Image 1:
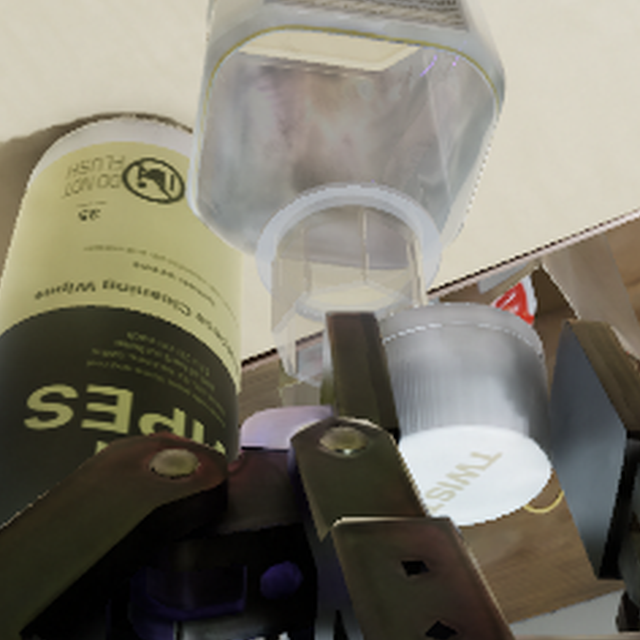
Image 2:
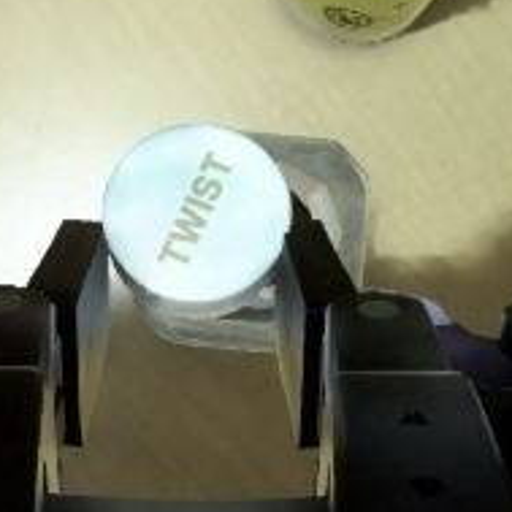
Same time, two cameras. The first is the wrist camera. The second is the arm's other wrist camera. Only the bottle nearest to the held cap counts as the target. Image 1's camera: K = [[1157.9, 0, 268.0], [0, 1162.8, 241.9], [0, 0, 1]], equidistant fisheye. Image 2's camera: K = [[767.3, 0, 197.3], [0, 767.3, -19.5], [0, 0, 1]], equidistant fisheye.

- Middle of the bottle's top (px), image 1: (353,340)
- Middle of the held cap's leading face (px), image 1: (443,365)
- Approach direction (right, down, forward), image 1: [0.02, -0.64, 0.77]
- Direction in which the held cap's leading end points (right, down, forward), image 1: [0.00, -0.73, 0.68]
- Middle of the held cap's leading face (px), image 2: (197,234)
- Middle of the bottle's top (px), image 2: (272,230)
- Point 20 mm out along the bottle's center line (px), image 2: (283,224)
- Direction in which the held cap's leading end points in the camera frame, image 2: [0.02, 0.48, 0.88]
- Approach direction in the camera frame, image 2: [0.00, 0.36, 0.93]
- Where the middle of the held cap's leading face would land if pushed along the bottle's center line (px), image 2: (197,235)
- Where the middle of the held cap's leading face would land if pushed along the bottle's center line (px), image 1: (440,338)

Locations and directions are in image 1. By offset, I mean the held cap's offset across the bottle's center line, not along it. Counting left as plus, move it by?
14.1 mm

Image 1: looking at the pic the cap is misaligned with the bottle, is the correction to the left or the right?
to the left

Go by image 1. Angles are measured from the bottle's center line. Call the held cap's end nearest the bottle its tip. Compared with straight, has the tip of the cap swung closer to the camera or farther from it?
closer

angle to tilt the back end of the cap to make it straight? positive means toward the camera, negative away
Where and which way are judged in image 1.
+7°

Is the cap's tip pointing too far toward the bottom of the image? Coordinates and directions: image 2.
Yes

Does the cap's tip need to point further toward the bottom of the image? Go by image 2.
No
